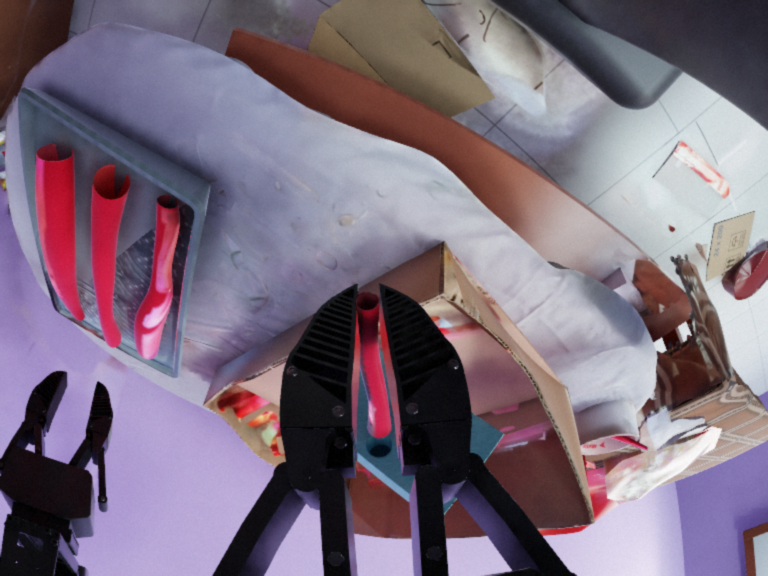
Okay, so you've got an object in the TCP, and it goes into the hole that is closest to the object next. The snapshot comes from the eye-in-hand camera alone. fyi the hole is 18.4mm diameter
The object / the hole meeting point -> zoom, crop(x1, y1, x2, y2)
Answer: crop(340, 380, 440, 480)
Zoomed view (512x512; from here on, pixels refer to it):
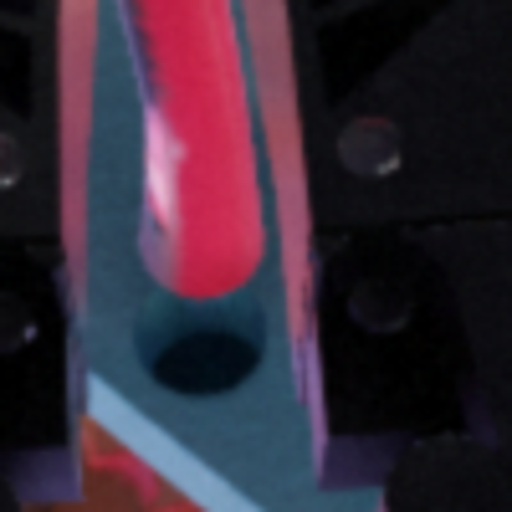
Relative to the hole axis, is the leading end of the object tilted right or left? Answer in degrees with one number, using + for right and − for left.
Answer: 0
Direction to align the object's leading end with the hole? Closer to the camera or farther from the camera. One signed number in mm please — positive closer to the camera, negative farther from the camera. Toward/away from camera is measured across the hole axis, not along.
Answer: 9.4
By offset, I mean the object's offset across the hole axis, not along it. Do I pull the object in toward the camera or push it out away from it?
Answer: Pull it in toward the camera, 9.4 mm.
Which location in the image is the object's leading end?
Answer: [201, 241]
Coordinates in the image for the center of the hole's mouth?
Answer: [200, 333]
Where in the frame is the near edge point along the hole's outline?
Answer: [210, 396]
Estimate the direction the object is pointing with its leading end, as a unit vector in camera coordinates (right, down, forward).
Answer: [0.03, 0.67, 0.74]
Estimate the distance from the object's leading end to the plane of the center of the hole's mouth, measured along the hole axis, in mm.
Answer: 10.7 mm
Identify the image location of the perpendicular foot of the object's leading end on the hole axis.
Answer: [196, 308]
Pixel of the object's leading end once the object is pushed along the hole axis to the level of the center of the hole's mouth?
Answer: [205, 268]
